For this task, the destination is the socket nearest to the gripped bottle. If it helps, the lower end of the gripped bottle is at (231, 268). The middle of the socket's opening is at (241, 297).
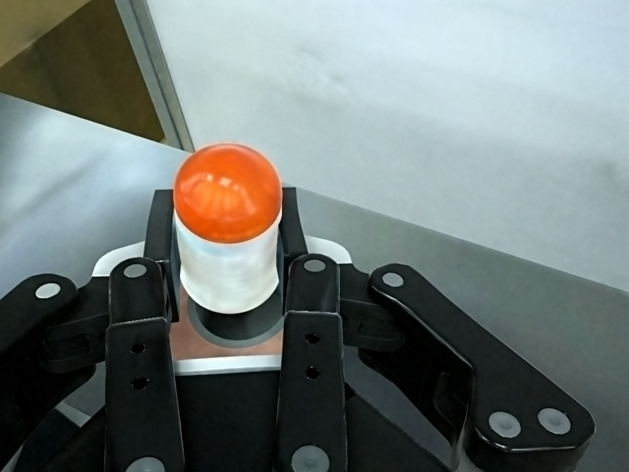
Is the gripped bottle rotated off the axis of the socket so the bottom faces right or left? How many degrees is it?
Left, 6°
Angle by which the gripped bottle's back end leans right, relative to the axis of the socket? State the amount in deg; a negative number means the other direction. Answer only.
6
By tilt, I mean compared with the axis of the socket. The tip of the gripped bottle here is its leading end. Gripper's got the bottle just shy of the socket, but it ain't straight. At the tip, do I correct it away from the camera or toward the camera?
Toward
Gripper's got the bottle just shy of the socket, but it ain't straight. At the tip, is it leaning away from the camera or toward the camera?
Away
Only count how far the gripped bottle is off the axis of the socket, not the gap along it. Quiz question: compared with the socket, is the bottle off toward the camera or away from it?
Toward it
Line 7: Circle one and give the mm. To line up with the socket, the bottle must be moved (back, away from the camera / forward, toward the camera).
Back, away from the camera, 1.8 mm
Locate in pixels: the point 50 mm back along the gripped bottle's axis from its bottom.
(228, 188)
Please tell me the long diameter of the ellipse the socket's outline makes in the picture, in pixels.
94 px
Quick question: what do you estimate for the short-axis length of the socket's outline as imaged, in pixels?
78 px
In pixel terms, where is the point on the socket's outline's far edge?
(230, 262)
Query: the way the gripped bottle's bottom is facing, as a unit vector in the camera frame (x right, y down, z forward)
[-0.11, 0.48, 0.87]
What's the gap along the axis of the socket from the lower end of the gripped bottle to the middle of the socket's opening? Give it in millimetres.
23.2 mm
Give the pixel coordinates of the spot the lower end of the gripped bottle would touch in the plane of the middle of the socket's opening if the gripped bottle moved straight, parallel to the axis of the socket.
(241, 302)
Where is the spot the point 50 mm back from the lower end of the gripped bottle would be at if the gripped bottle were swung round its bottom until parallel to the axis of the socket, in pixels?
(199, 166)
